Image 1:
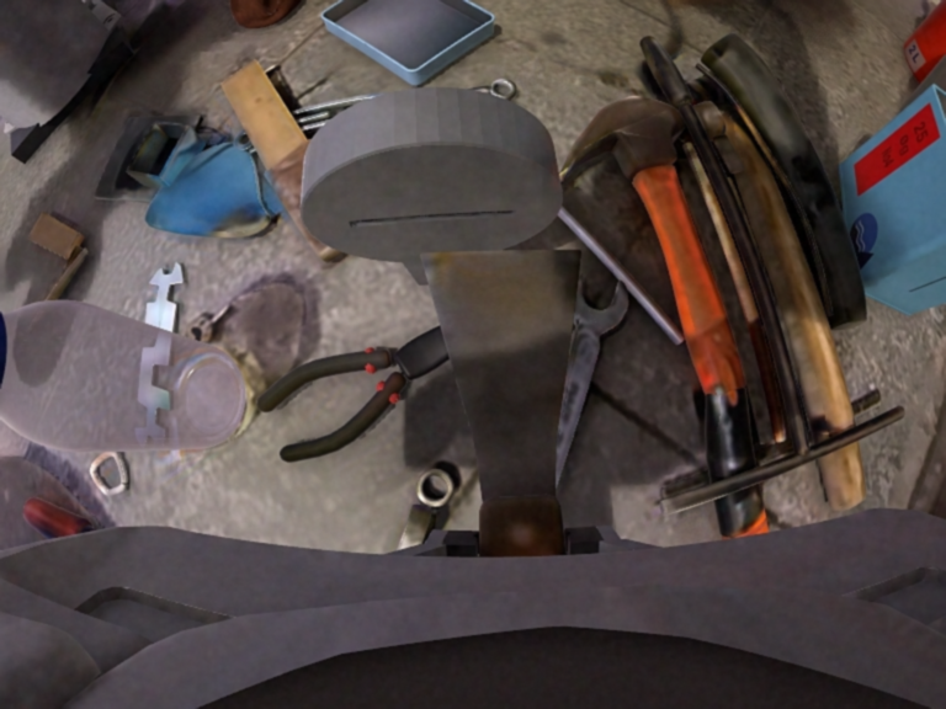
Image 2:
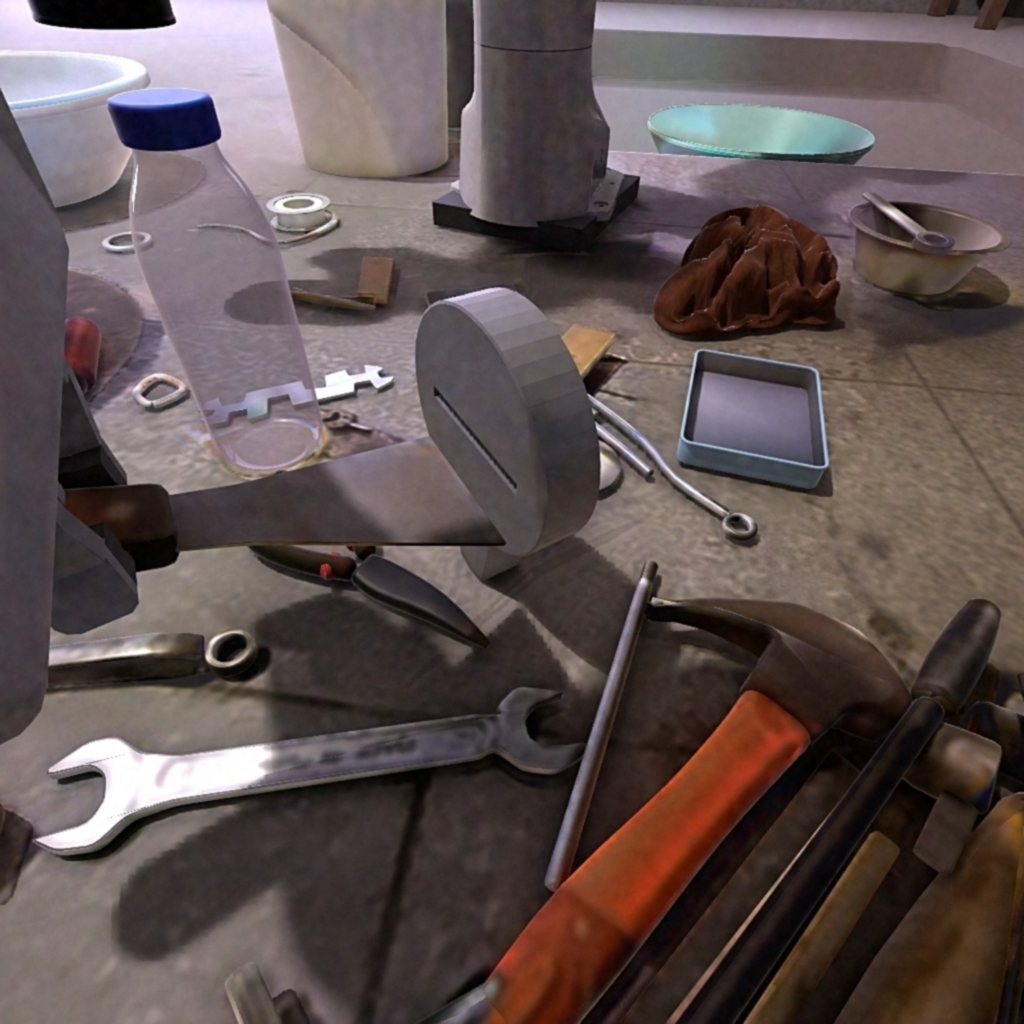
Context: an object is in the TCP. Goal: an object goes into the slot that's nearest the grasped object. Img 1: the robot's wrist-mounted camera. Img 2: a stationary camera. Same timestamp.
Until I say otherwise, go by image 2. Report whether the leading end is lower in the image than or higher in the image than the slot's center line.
lower

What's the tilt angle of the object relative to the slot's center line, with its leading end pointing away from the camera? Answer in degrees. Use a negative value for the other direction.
9

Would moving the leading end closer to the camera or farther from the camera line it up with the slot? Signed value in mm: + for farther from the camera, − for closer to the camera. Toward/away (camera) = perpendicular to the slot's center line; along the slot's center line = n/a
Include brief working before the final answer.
Image 2: leading end at [465, 486], slot at [472, 436]
Image 1: leading end at [501, 250], slot at [432, 217]
Let g be the gap along the axis, d the offset away from image 2's camera, and s the offset downward in image 2
s ≈ 16.7 mm
In image 2 it looks 8.4 mm out along the axis: 0.93 g + 0.38 d - 0.01 s = 8.4
In image 1 it looks 25.9 mm across the axis (right is positive): -0.67 d + 0.74 s = 25.9
Solving: g = 17.5 mm, d = -20.2 mm
Answer: 20.2

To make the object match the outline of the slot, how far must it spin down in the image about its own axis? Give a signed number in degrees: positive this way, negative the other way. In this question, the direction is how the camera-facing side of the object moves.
3

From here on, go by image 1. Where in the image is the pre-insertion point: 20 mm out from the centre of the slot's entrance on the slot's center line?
[434, 263]

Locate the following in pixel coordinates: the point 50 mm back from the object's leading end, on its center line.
[511, 370]

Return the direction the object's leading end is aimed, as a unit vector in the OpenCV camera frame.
[-0.04, -0.91, 0.42]

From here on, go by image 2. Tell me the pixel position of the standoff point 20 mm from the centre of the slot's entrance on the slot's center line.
[427, 452]

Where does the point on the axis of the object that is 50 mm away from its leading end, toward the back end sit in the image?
[327, 503]

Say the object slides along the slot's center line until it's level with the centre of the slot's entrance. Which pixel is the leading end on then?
[506, 470]

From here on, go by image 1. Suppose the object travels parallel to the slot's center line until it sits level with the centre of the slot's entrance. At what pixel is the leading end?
[497, 210]

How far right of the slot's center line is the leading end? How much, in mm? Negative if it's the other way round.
26.1

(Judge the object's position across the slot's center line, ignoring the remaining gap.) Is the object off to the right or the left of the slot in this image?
The right

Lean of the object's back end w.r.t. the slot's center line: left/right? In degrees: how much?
left, 2 degrees

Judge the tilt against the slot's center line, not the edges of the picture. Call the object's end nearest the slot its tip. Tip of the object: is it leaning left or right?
Right.
